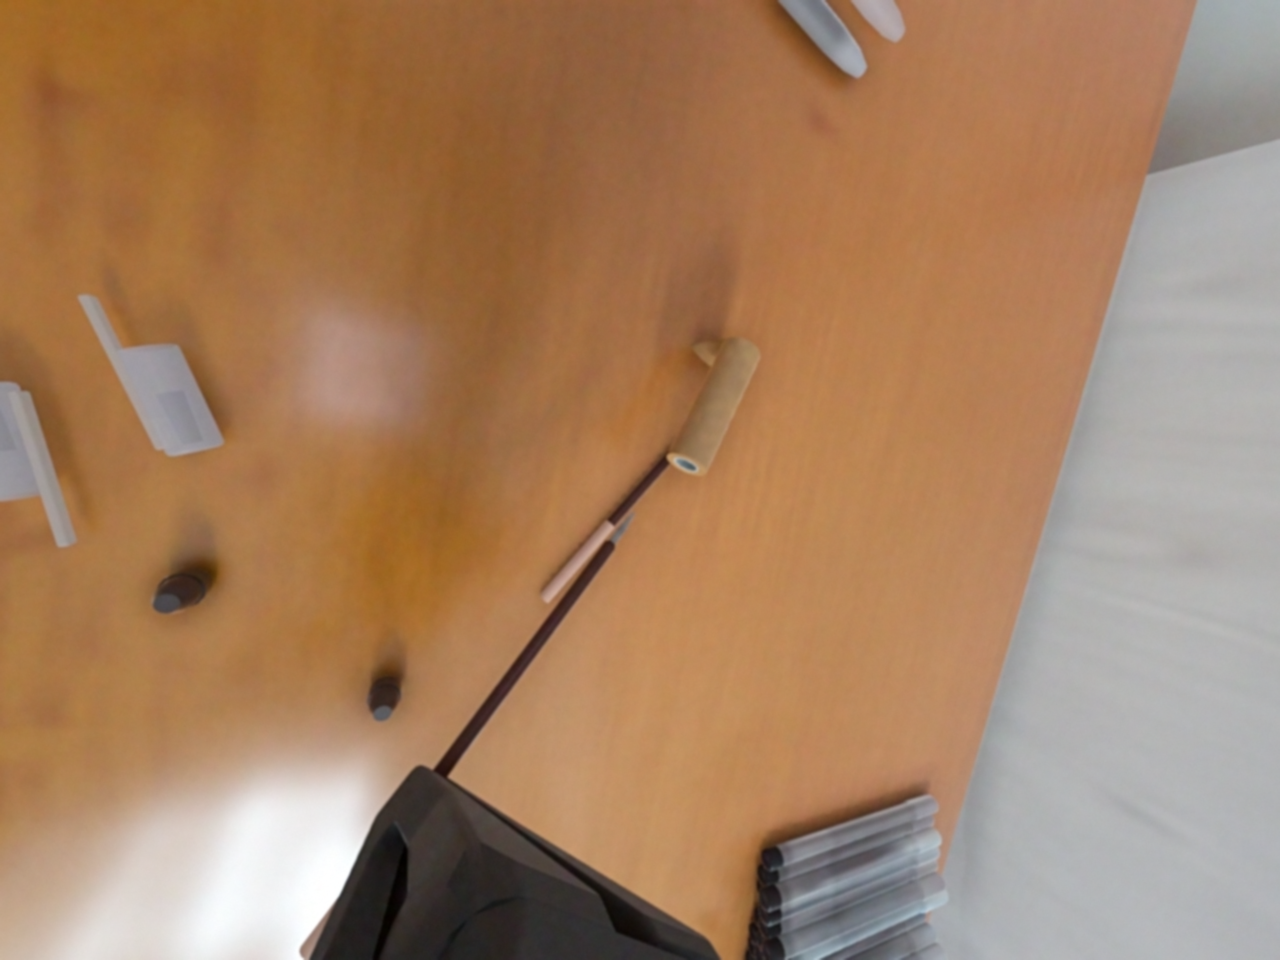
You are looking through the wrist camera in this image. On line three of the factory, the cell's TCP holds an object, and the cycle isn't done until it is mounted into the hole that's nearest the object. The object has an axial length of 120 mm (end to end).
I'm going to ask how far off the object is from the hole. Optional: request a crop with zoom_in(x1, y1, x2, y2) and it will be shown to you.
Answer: zoom_in(540, 370, 770, 600)
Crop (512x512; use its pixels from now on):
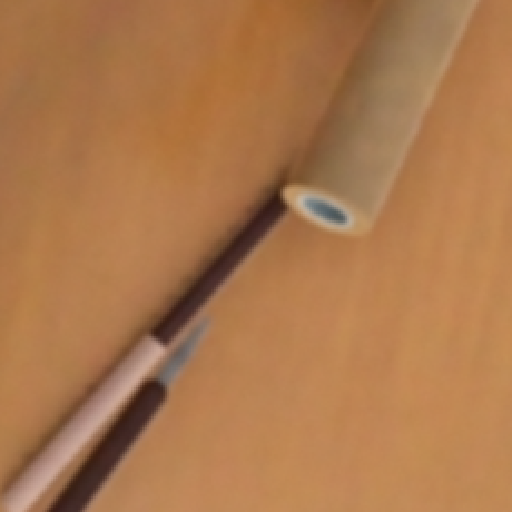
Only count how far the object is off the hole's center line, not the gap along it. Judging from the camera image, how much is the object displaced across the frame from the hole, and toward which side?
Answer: 8 mm toward the left
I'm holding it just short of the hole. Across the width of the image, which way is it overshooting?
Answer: To the left.
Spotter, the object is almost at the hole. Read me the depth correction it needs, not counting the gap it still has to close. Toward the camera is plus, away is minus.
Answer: -2 mm
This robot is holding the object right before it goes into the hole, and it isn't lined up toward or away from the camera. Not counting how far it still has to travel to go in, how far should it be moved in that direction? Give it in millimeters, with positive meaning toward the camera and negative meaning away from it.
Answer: -2 mm
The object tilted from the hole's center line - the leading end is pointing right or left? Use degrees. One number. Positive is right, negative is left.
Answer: 10
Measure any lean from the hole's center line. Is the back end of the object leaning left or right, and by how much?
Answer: Left, 10°
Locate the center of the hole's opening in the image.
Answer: (325, 211)
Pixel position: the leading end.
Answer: (210, 315)
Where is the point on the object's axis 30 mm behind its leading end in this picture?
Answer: (66, 508)
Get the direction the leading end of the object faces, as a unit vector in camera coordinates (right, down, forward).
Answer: [0.58, -0.76, 0.28]
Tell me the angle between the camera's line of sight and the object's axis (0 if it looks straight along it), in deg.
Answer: 77°
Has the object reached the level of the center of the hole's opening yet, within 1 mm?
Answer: No
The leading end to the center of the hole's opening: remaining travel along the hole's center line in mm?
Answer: 21 mm
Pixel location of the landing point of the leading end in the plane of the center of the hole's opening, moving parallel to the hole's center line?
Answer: (278, 181)
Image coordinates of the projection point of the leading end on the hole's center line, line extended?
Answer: (261, 343)
